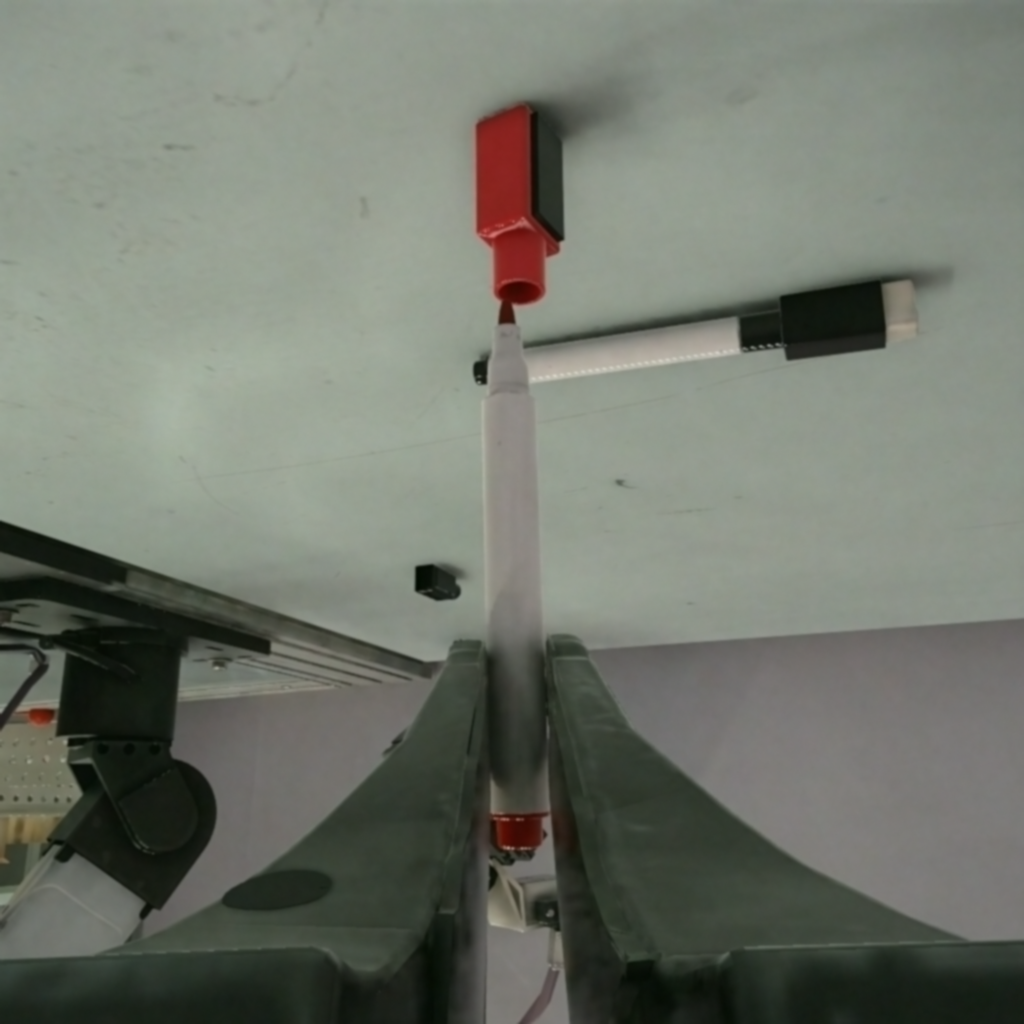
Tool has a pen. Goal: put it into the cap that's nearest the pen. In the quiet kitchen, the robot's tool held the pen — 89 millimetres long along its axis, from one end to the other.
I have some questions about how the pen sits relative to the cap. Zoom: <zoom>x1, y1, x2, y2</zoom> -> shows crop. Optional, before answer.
<zoom>390, 210, 600, 420</zoom>
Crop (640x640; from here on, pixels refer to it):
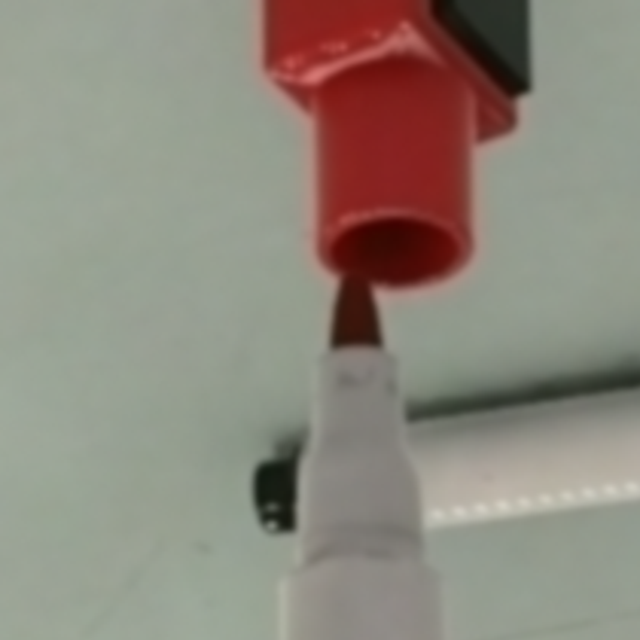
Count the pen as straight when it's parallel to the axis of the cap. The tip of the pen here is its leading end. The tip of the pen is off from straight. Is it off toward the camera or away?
toward
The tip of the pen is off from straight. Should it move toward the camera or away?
away
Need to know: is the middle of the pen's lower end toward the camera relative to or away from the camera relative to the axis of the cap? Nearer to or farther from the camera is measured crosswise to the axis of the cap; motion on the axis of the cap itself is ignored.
toward
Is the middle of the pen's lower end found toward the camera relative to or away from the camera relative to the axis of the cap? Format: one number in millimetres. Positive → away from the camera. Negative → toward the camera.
-1.8
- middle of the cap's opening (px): (394, 251)
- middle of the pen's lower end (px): (354, 277)
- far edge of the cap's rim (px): (394, 285)
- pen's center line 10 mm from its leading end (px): (359, 443)
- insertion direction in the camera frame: [-0.01, -0.95, 0.31]
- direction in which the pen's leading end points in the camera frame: [-0.03, -0.97, 0.22]
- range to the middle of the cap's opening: 17.1 cm
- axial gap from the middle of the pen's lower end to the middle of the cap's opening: 2.7 mm
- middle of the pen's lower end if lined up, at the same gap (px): (395, 293)
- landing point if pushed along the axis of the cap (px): (354, 235)
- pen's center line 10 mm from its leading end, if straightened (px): (356, 436)
